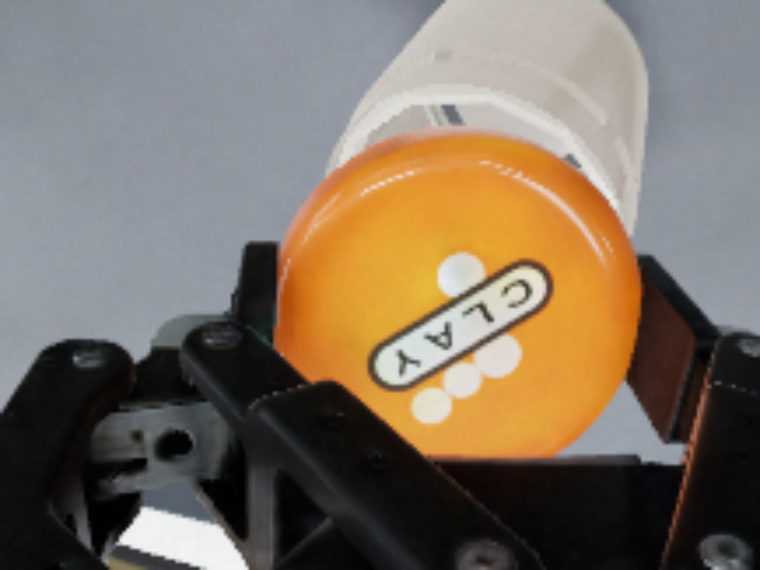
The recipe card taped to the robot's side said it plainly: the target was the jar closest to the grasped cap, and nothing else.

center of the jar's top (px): x=469, y=232
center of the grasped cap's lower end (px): x=452, y=304
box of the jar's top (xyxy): [328, 92, 617, 350]
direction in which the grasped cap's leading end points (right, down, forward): [0.04, -0.36, 0.93]
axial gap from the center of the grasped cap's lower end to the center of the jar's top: 18.9 mm
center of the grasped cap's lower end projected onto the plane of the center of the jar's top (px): x=474, y=253

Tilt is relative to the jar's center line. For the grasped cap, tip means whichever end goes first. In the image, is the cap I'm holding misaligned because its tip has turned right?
No

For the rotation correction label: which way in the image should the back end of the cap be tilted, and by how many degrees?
Left, 17°

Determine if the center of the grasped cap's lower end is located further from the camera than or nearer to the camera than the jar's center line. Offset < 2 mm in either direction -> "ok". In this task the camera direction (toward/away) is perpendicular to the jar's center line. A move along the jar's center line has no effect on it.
further

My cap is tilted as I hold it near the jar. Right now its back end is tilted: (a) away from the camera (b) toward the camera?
b

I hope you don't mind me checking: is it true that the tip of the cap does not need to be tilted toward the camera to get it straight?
No
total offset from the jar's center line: 5.4 mm
